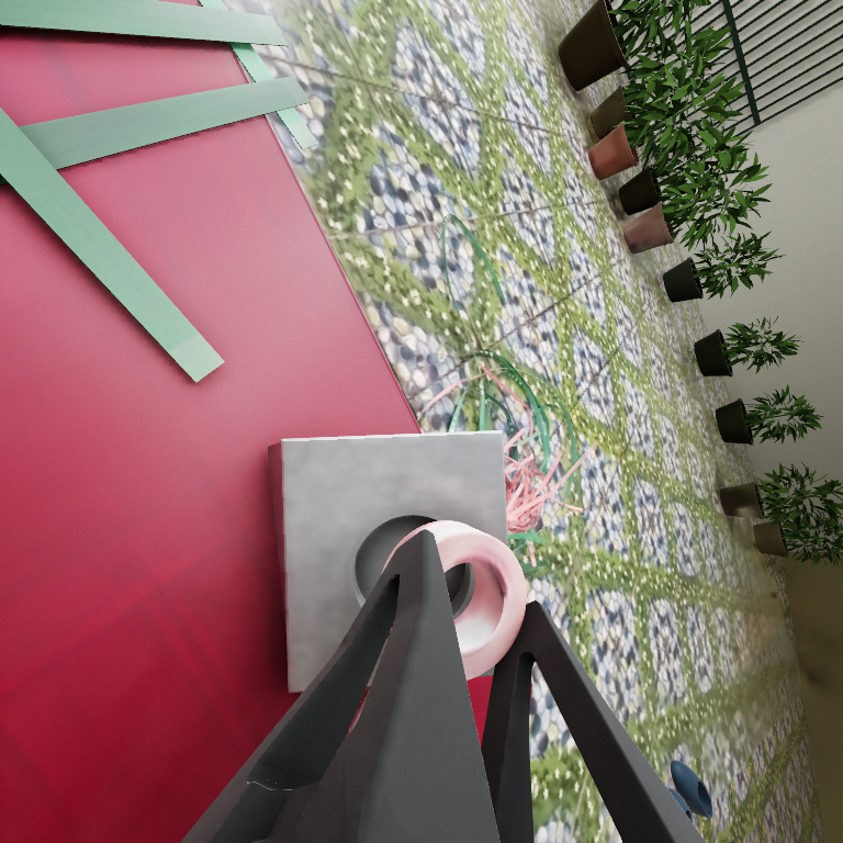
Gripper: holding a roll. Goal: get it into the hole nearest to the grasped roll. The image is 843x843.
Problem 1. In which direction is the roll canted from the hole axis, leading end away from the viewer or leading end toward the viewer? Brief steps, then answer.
Leading end at (441, 585)
10 mm back along its center line: (453, 596)
If it were straight, that would be at (444, 597)
The difference has a component of 2.2 px away from the viewer
At about 3.17 px/mm, that's 2.2 / 3.17 = 0.7 mm
Its rear end leans asin(0.7 / 10) = 4° that way, so its leading end points toward the viewer
Answer: toward
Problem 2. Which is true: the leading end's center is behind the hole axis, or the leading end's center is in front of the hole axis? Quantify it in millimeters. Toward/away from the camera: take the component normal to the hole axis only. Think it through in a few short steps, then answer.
Leading end at (441, 585), hole at (412, 574)
Gap along the axis ≈ 20.8 mm
Pushed straight in, it lands at (434, 566)
Its miss has a component of 2.2 px toward the viewer
Scale that way ≈ 2.57 px/mm
Offset = 2.2 / 2.57 = 0.9 mm
Answer: 0.9 mm in front
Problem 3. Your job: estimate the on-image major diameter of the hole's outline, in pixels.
120
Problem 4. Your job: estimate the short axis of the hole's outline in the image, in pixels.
116
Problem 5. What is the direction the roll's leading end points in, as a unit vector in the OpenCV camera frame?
[-0.36, 0.03, 0.93]
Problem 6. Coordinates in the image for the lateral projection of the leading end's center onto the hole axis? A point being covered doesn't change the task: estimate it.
(415, 595)
